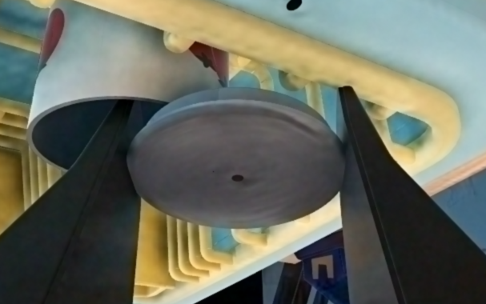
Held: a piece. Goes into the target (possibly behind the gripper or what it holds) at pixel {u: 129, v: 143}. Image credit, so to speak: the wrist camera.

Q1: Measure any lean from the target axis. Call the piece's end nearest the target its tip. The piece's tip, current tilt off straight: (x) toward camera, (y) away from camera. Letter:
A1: y

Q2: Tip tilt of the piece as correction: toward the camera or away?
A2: As correction, the tip should be tilted 8° toward the camera.

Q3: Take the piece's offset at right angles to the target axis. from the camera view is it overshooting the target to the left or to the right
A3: to the right

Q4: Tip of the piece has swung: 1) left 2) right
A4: 2

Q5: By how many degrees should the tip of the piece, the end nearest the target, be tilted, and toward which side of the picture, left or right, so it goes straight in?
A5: 3° to the left

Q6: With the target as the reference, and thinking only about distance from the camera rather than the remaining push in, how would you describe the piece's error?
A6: Closer to the camera than the target

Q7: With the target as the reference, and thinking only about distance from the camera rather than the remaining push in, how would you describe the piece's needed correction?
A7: Further from the camera

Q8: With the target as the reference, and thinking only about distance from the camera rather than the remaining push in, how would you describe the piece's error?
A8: Closer to the camera than the target
